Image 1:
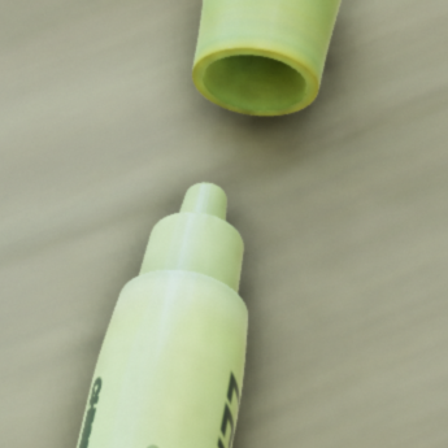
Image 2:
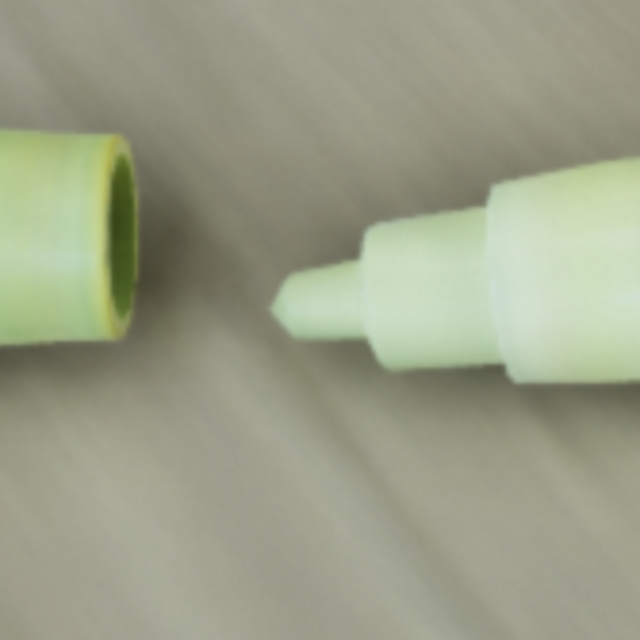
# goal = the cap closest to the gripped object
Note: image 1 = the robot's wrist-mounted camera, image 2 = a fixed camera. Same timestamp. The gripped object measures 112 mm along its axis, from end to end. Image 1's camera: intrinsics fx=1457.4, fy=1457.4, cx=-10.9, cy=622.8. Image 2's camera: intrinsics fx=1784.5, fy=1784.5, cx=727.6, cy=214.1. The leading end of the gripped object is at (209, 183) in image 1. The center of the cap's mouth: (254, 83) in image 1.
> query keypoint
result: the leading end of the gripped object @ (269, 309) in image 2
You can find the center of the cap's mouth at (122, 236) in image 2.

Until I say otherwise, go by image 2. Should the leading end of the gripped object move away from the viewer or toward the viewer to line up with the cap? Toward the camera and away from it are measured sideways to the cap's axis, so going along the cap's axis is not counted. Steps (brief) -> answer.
Image 2: leading end at (269, 309), cap at (122, 236)
Image 1: leading end at (209, 183), cap at (254, 83)
Let g be the gap along the axis, d the offset away from image 2's camera, and s the offset downward in image 2
s ≈ 5.8 mm
In image 2 it looks 11.2 mm out along the axis: 0.99 g + 0.16 d = 11.2
In image 1 it looks -3.2 mm across the axis (right is positive): 0.45 d - 0.89 s = -3.2
Solving: g = 10.6 mm, d = 4.4 mm
=> Toward
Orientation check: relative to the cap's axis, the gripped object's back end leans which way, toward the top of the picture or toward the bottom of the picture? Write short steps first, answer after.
Leading end at (269, 309)
20 mm back along its center line: (516, 282)
If it were straight, that would be at (520, 306)
The difference has a component of 25.1 px toward the top of the picture
At about 12.38 px/mm, that's 25.1 / 12.38 = 2.0 mm
Its back end leans asin(2.0 / 20) = 6° that way, so its leading end points toward the bottom of the picture
=> Up
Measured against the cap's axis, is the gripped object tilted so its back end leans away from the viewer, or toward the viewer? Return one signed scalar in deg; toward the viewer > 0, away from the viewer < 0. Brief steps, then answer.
If it were straight, the gripped object would be seen about 85° from end-on
It's seen about 73° from end-on
Its back end leans 85 - 73 = 12° toward the viewer, so its leading end points away from the viewer
=> 12
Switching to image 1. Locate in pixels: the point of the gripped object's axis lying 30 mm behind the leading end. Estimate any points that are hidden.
(167, 384)
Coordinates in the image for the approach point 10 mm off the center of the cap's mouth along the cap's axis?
(239, 158)
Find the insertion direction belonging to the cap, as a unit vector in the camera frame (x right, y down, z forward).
[0.20, -0.97, 0.13]
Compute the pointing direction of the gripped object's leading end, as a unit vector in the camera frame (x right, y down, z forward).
[0.22, -0.91, 0.36]
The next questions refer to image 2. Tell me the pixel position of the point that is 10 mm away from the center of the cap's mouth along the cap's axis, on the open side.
(256, 236)
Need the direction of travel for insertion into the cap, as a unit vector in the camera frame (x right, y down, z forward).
[-0.99, 0.00, -0.17]
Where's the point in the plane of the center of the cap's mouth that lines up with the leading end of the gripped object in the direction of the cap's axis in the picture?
(131, 311)
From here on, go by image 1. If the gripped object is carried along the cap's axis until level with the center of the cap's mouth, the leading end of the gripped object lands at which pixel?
(224, 106)
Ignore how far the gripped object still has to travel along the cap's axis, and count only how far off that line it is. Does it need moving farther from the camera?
No.
